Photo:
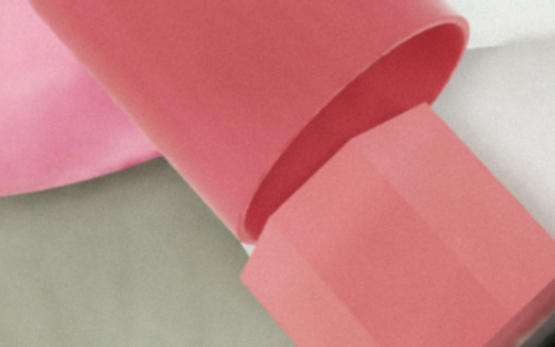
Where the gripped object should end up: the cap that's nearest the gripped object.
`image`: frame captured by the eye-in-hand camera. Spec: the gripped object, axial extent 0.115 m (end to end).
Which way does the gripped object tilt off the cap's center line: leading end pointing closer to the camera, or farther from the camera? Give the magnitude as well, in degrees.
3 degrees farther
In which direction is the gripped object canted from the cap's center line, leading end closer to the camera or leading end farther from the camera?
farther
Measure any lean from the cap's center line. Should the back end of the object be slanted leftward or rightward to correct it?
It should be slanted rightward.
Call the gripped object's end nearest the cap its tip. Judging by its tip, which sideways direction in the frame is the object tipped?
Right
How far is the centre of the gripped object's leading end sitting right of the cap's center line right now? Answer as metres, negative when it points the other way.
-0.0056
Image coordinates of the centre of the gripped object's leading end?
(344, 199)
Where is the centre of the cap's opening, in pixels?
(356, 136)
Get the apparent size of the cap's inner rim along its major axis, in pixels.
298
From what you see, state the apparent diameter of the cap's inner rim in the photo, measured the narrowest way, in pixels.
78
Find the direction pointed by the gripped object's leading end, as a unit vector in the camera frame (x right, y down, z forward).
[-0.64, -0.74, 0.21]
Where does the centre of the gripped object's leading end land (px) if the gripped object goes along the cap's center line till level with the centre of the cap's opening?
(317, 171)
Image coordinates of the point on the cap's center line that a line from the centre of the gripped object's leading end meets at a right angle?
(383, 164)
